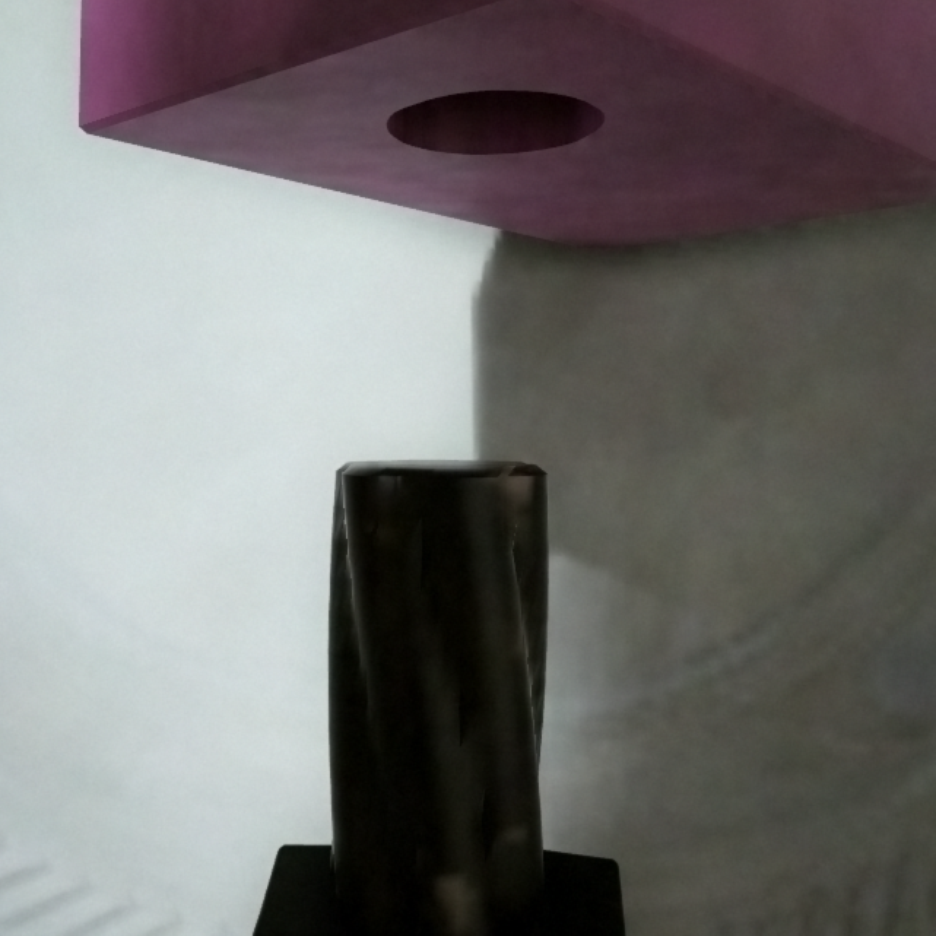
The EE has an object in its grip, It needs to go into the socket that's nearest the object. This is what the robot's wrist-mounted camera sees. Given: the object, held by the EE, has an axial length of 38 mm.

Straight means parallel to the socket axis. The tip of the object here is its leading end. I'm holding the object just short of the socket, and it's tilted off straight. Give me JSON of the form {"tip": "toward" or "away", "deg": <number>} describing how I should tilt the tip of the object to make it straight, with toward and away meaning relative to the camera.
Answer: {"tip": "away", "deg": 3}
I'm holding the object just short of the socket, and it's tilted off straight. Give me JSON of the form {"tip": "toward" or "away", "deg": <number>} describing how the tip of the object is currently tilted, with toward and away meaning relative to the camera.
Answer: {"tip": "toward", "deg": 3}
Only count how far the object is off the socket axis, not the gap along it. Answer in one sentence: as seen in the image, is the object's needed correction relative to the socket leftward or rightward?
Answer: Its needed correction is rightward.
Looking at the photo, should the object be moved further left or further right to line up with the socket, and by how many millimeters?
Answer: Further right, 4.1 mm
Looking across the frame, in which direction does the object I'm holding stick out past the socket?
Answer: To the left.
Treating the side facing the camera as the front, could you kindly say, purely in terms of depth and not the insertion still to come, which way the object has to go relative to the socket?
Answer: Toward the back
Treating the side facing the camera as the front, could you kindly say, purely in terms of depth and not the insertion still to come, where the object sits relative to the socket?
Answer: In front of it
